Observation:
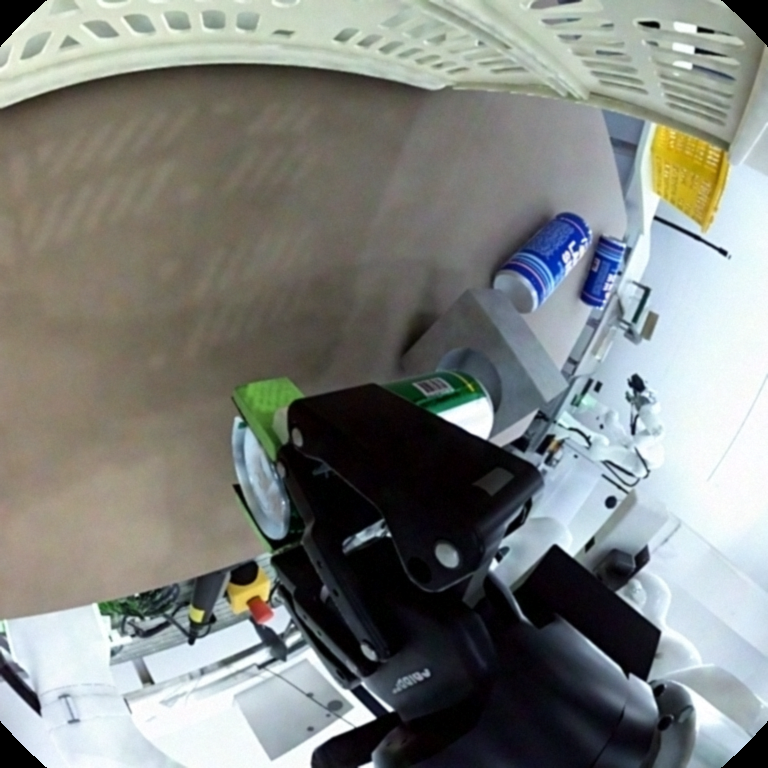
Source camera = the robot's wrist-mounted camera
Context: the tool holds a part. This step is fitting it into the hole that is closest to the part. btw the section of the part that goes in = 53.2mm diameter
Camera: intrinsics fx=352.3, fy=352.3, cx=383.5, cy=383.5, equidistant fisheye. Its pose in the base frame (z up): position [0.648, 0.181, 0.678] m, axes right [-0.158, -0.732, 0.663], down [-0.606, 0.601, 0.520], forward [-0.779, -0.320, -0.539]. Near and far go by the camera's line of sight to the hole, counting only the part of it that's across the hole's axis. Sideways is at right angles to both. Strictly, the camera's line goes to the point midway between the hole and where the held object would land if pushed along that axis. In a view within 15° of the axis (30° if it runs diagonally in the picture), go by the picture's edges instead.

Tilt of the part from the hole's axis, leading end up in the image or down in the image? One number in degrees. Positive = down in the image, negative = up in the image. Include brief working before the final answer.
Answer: Leading end at x=461, y=409
50 mm back along its center line: x=404, y=430
If it were straight, that would be at x=408, y=434
The difference has a component of 5.9 px up in the image
At about 1.91 px/mm, that's 5.9 / 1.91 = 3.1 mm
Its rear end leans asin(3.1 / 50) = 4° that way, so its leading end points down in the image
Final answer: +4
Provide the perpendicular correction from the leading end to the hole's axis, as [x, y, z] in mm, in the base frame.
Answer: [-1.7, 1.0, -17.1]
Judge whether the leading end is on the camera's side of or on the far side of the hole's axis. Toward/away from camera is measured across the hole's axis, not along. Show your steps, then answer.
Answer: Leading end at x=461, y=409, hole at x=466, y=387
Gap along the axis ≈ 31.8 mm
Pushed straight in, it lands at x=486, y=397
Its miss has a component of 14.0 px towards the camera
Scale that way ≈ 1.17 px/mm
Offset = 14.0 / 1.17 = 12.0 mm
Final answer: camera's side
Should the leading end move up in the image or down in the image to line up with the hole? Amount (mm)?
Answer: up, 12.4 mm
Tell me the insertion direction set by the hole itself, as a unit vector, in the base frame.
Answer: [-0.51, -0.86, 0.00]
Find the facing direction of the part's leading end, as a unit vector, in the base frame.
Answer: [-0.52, -0.85, 0.07]
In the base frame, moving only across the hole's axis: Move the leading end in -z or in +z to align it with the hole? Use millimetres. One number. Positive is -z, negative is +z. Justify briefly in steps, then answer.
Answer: Move down in the image ≈ -12.4 mm, along [-0.52, 0.31, 0.80]
Move away from the camera ≈ 11.9 mm, along [-0.68, 0.41, -0.60]
z: -12.4 × 0.8 + 11.9 × -0.6 = -17.1 mm
Final answer: +17.1
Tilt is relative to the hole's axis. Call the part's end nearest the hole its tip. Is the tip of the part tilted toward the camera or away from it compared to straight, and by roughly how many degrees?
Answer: Toward the camera, 2°
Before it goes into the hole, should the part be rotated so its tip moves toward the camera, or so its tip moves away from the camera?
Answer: It should be rotated so its tip moves away from the camera.
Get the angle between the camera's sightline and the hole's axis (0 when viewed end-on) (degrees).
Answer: 35°
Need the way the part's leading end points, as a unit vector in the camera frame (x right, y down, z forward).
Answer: [0.75, -0.16, 0.64]
